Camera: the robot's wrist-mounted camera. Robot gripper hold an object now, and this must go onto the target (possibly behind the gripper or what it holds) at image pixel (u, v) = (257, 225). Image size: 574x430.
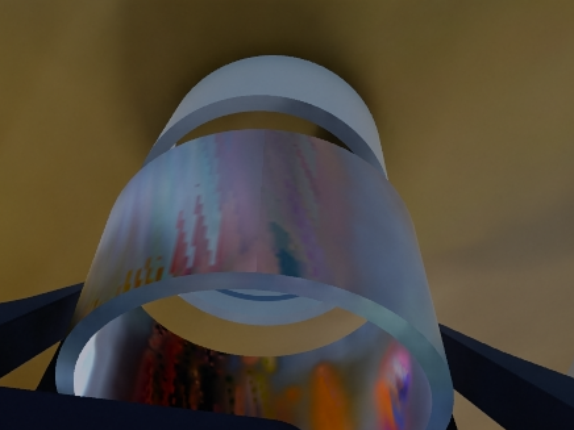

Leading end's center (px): (254, 269)
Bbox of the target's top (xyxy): [134, 95, 393, 325]
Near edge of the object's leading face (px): (283, 130)
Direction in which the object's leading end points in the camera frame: [0.12, -0.72, 0.68]
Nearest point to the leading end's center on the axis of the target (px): (246, 287)
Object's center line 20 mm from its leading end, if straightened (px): (247, 313)
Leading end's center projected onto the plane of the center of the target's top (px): (265, 209)
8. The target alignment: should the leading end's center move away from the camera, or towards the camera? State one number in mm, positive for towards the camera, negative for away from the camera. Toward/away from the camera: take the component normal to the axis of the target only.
-6
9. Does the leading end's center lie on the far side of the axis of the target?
No
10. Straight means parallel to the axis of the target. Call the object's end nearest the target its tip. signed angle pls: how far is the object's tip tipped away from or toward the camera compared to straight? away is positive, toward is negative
-8.2°
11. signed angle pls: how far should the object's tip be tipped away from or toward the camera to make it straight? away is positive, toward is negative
+8.2°
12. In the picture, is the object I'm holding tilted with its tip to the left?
Yes
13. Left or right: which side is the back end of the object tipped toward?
Right
